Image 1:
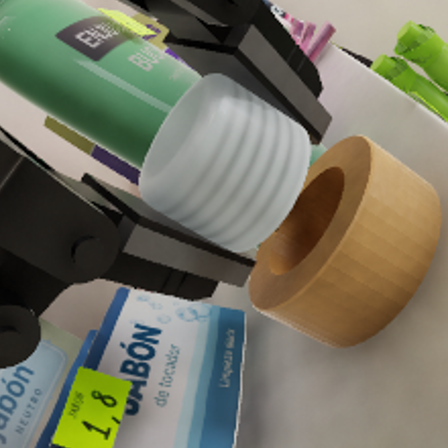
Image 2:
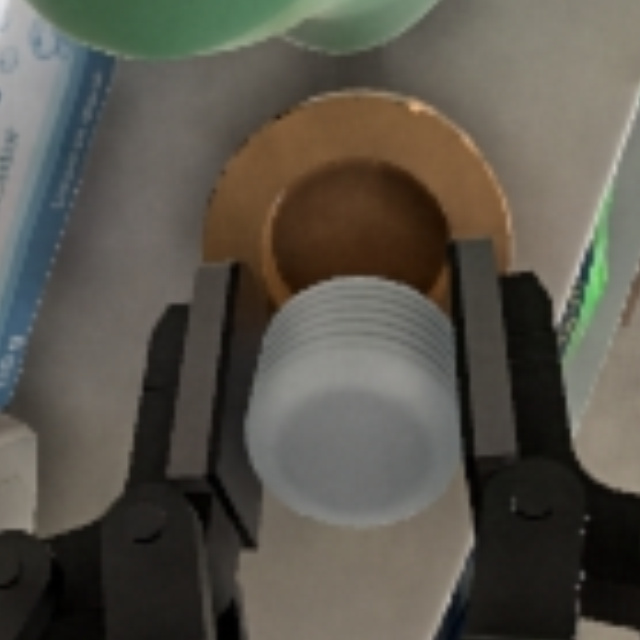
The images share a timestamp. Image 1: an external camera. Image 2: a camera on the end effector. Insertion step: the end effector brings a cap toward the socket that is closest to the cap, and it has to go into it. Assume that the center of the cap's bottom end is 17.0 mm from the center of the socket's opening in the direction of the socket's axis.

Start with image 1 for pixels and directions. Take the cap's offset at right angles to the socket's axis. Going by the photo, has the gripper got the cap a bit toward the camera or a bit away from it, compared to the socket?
A bit toward the camera, 13.7 mm.
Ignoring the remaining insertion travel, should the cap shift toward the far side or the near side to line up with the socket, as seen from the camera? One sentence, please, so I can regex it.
It should shift toward the far side.
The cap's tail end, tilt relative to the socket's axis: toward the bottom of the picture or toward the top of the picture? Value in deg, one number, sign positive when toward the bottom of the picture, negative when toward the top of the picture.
2
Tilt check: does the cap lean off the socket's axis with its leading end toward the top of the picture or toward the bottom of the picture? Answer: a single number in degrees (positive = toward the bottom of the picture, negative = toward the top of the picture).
-2
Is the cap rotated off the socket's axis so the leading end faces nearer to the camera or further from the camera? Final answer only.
further
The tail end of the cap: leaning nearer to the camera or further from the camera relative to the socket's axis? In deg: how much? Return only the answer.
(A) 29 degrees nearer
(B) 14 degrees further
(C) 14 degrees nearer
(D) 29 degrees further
C
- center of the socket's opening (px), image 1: [304, 219]
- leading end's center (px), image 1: [261, 186]
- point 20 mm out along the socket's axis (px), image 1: [238, 176]
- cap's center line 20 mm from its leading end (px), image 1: [182, 139]
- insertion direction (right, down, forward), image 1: [0.82, 0.55, 0.17]
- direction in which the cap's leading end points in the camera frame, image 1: [0.77, 0.50, 0.41]
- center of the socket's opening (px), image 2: [356, 253]
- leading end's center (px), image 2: [361, 365]
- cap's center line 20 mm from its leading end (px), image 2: [352, 442]
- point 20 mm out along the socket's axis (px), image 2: [350, 280]
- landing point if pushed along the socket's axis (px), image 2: [365, 334]
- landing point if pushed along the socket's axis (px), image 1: [324, 226]
